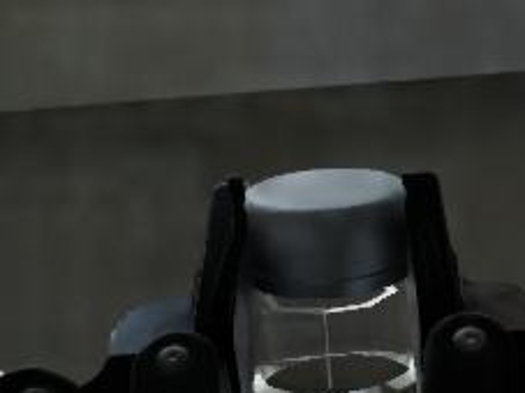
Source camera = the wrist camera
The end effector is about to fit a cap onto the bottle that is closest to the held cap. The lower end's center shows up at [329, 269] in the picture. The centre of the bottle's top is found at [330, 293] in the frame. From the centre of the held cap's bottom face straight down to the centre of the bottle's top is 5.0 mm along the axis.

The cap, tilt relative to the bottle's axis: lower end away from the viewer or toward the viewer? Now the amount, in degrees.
4° away
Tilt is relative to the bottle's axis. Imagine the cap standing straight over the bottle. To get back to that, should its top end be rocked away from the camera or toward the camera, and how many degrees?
Away from the camera, 4 degrees.
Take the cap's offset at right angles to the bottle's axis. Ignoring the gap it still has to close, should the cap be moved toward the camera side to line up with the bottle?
No
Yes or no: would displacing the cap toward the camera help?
No
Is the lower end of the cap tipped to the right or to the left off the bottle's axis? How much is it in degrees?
1° left
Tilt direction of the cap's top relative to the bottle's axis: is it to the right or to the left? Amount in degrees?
1° right
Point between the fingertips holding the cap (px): [328, 220]
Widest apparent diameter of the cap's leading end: 170 px
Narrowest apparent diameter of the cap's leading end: 56 px
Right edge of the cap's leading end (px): [414, 263]
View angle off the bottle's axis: 75°
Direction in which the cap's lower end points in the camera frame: [0.06, 1.00, 0.07]
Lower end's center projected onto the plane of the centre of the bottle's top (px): [332, 298]
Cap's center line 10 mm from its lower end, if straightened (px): [324, 210]
